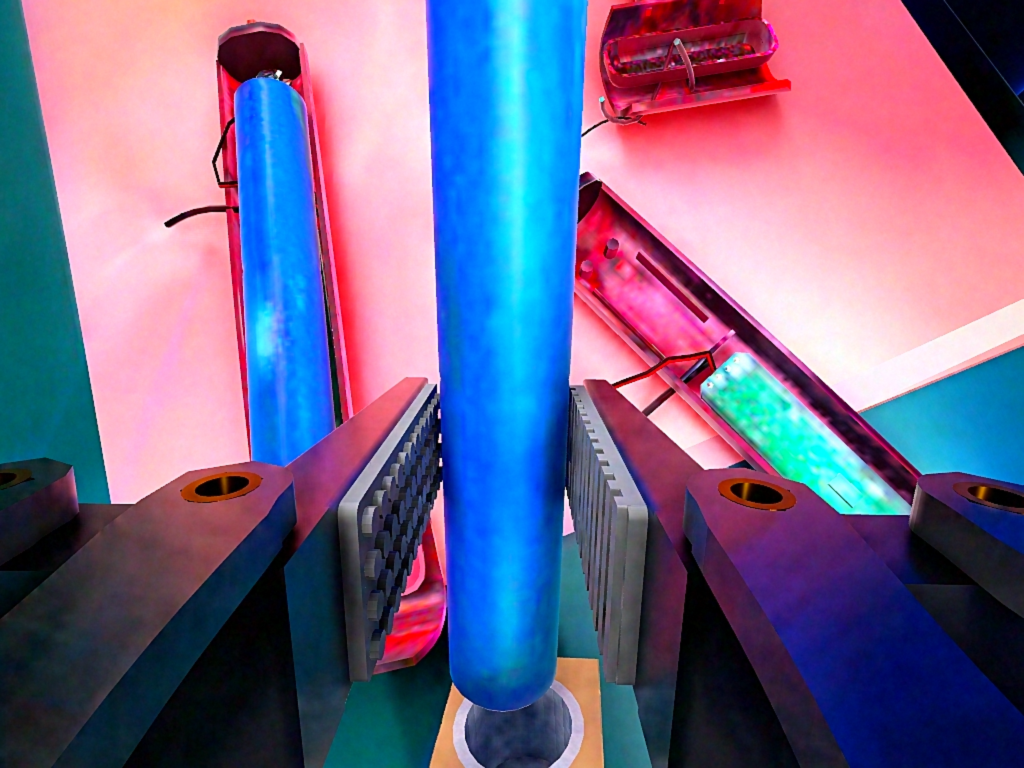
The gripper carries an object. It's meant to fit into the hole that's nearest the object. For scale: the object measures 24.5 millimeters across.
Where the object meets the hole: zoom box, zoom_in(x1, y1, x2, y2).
zoom_in(190, 178, 780, 768)
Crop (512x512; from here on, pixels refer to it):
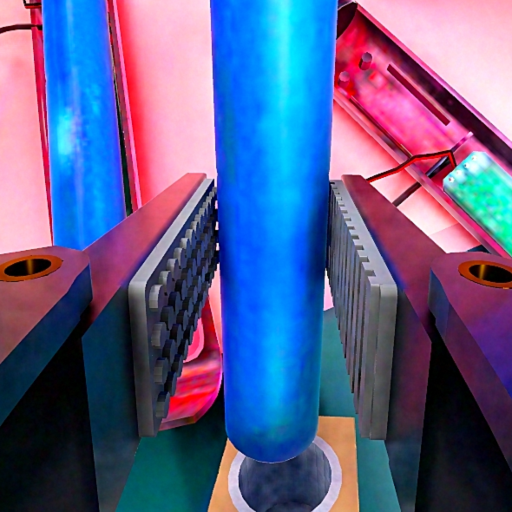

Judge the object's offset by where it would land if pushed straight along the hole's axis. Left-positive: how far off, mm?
2.4 mm

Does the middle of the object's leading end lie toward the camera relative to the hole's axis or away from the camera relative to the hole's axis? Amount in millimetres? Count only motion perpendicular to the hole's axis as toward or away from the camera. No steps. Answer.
Away, 0.8 mm

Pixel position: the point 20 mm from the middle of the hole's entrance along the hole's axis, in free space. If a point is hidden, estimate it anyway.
[279, 413]

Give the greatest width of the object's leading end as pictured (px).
90 px

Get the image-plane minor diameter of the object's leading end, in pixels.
75 px

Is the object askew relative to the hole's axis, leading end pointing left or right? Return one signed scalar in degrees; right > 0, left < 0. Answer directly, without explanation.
-4

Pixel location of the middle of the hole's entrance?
[284, 473]

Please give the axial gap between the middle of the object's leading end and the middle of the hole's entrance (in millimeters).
15.6 mm

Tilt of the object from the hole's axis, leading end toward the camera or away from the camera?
Away

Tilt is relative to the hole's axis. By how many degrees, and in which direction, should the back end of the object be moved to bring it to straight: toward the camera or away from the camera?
3°, away from the camera

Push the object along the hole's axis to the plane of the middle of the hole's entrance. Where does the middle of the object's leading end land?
[275, 471]

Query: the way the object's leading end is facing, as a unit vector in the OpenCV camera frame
[-0.01, 0.95, 0.31]

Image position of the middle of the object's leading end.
[271, 426]
